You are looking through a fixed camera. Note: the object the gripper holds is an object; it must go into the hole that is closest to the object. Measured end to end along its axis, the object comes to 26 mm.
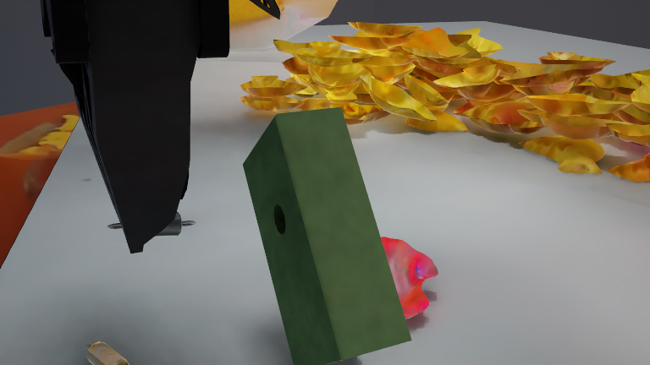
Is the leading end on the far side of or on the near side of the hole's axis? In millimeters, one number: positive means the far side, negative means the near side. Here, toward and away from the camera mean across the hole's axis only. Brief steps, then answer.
Leading end at x=196, y=223, hole at x=279, y=219
Gap along the axis ≈ 24.6 mm
Pushed straight in, it lands at x=271, y=210
Its miss has a component of 6.8 px to the far side
Scale that way ≈ 1.07 px/mm
Offset = 6.8 / 1.07 = 6.4 mm
Answer: 6.4
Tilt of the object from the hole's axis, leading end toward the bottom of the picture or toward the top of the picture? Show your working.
Leading end at x=196, y=223
20 mm back along its center line: x=129, y=225
If it were straight, that would be at x=129, y=234
The difference has a component of 8.8 px toward the top of the picture
At about 3.41 px/mm, that's 8.8 / 3.41 = 2.6 mm
Its rear end leans asin(2.6 / 20) = 7° that way, so its leading end points toward the bottom of the picture
Answer: down
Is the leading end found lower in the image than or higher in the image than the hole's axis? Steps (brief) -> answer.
Leading end at x=196, y=223, hole at x=279, y=219
Gap along the axis ≈ 24.6 mm
Pushed straight in, it lands at x=271, y=210
Its miss has a component of 10.6 px toward the top of the picture
Scale that way ≈ 3.15 px/mm
Offset = 10.6 / 3.15 = 3.4 mm
Answer: higher
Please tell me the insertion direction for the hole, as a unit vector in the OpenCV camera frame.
[0.90, -0.14, 0.42]
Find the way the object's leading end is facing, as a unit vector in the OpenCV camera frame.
[0.89, -0.01, 0.45]
